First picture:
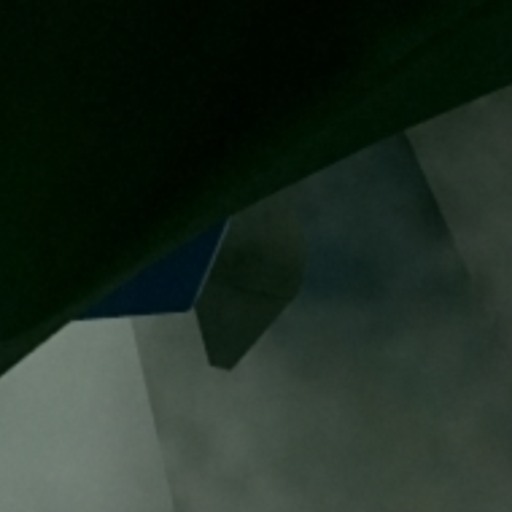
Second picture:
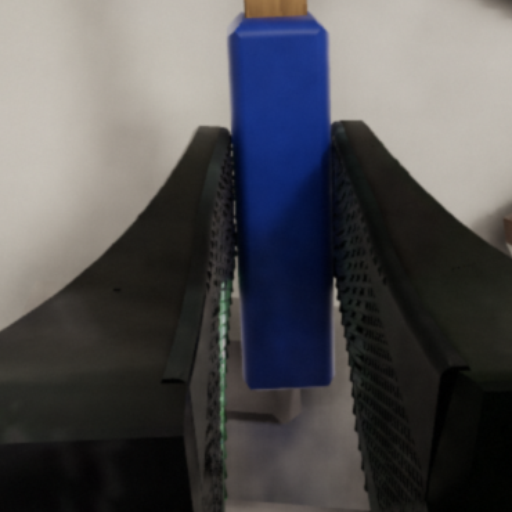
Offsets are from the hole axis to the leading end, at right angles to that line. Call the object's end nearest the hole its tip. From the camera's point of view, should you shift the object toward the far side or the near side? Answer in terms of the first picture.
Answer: The near side
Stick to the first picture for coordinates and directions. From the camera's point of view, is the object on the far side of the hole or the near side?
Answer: The far side
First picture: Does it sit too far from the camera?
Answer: Yes.
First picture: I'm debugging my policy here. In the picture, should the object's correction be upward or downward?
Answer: Downward
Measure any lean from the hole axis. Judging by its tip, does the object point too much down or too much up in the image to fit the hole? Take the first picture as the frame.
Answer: up
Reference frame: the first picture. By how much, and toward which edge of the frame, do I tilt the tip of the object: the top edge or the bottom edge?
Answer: 15° toward the bottom edge
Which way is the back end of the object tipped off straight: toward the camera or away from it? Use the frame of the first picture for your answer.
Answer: The back end is tipped away from the camera.
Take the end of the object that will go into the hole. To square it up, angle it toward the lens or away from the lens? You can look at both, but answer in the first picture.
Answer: Away from the lens
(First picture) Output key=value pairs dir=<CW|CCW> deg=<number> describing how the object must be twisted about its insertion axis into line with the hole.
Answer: dir=CW deg=2
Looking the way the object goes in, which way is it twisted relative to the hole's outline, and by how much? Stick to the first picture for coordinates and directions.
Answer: Counterclockwise, 2°
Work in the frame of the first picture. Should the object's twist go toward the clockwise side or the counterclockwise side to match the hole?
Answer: clockwise
